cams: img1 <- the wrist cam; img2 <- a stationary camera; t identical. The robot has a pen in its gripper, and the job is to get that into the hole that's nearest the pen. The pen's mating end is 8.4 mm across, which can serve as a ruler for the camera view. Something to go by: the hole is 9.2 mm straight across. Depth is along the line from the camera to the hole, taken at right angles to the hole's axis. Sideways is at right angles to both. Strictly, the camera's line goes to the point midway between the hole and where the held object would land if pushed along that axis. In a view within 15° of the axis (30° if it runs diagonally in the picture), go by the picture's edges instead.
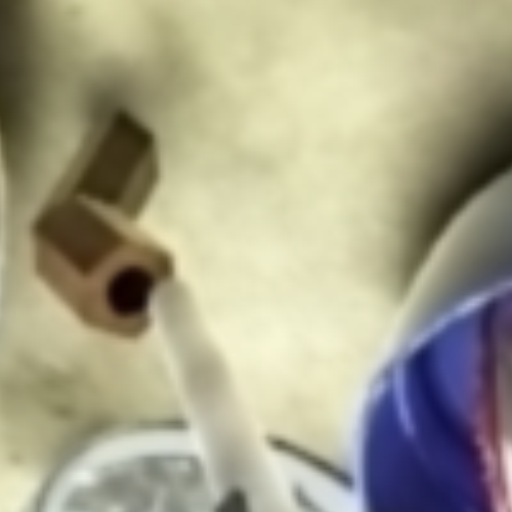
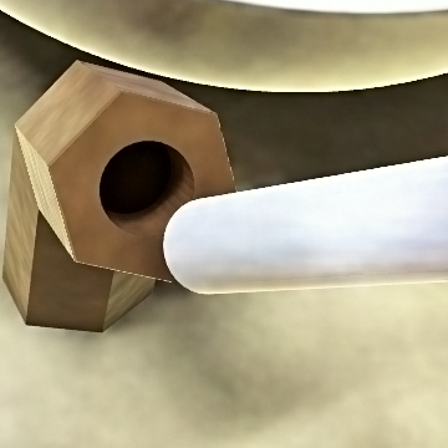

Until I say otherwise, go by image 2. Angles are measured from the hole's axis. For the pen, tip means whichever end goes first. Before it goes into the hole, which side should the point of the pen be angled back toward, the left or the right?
It should be angled back toward the right.
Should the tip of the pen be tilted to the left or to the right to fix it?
The tip should be tilted to the right.
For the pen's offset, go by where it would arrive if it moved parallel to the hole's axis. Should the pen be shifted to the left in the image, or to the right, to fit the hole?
It should be shifted to the left.
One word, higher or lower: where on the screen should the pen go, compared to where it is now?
higher
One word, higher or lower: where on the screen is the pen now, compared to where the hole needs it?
lower
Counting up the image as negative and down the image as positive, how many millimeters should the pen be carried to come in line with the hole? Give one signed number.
-2.7 mm
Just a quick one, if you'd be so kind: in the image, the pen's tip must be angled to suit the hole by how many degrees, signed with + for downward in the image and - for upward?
-14°
